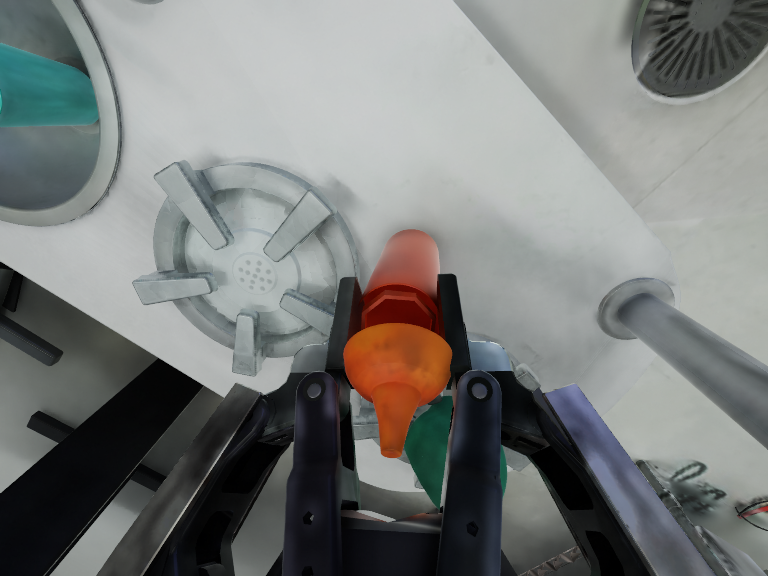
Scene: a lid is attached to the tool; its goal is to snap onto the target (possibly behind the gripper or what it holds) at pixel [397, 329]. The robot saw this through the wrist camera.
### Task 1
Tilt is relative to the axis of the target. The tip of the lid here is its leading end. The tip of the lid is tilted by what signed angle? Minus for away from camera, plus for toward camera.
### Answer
+15.7°

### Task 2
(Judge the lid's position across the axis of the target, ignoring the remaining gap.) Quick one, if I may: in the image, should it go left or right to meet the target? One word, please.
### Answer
left

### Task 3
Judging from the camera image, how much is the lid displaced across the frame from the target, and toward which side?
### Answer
0.6 mm toward the right

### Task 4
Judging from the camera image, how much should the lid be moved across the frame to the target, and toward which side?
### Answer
0.6 mm toward the left
